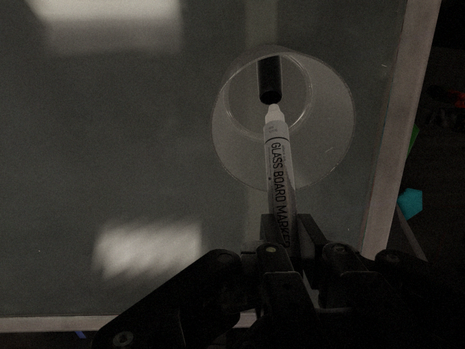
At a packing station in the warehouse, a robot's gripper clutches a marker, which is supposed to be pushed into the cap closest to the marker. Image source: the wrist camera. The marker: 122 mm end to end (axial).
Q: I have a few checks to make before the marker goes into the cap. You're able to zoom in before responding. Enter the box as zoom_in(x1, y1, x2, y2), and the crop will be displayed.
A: zoom_in(220, 70, 320, 170)
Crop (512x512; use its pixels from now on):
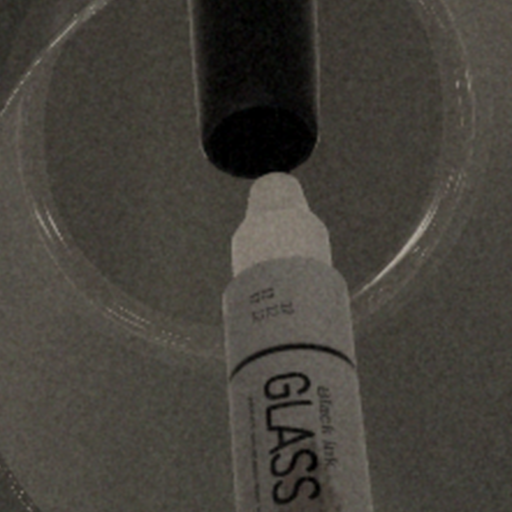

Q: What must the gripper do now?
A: It's lined up and straight, so push it straight in.

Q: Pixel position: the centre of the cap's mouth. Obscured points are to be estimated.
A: (259, 141)

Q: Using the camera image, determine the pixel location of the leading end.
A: (271, 152)

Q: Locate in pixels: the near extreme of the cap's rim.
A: (257, 106)

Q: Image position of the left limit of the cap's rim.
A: (209, 145)

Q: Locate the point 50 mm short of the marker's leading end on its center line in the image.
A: (300, 471)

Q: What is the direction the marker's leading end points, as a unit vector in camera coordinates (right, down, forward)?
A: [0.00, -0.87, 0.50]

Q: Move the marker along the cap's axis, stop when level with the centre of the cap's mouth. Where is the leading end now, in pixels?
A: (271, 137)
